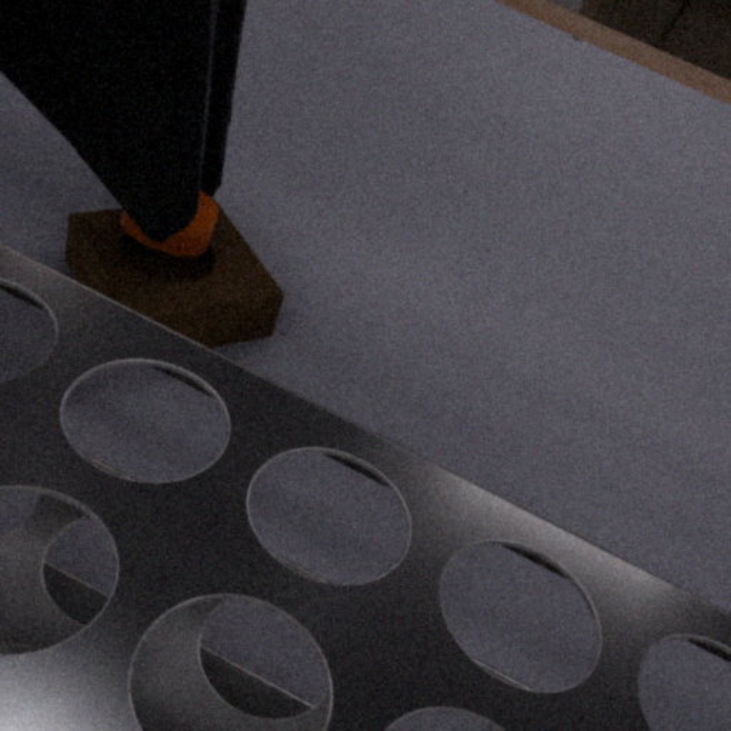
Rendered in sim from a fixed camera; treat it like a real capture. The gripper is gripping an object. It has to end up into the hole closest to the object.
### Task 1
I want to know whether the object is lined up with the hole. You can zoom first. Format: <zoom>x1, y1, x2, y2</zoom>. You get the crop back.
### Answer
<zoom>50, 130, 250, 330</zoom>
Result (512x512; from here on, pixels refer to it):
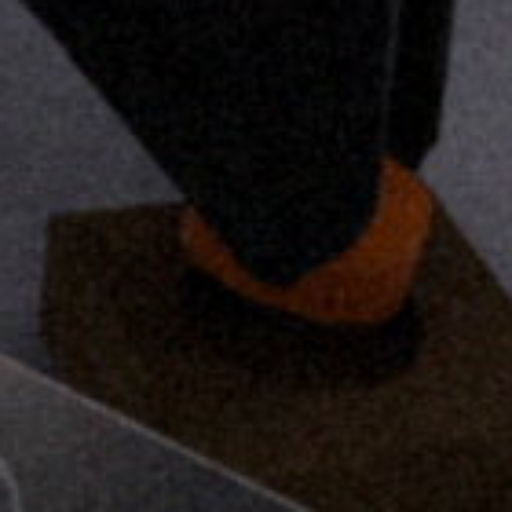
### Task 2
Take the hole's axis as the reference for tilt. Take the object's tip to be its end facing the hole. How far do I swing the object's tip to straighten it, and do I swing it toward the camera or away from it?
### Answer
15.1°, away from the camera
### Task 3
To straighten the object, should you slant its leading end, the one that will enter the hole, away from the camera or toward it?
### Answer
away
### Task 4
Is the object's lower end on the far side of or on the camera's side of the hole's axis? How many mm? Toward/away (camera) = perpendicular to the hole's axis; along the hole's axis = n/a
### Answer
far side, 0.2 mm
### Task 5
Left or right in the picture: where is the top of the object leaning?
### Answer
Right
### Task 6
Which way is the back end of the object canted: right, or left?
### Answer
It's canted right.
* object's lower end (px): (291, 268)
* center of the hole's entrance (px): (303, 311)
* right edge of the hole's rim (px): (424, 336)
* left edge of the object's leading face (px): (180, 230)
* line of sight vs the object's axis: 68.6 degrees
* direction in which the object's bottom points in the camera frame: [-0.39, 0.83, 0.41]
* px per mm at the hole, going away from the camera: 6.5
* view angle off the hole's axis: 52.5 degrees
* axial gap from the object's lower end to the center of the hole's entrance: 4.5 mm
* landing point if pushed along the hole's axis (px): (284, 305)
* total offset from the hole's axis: 1.8 mm
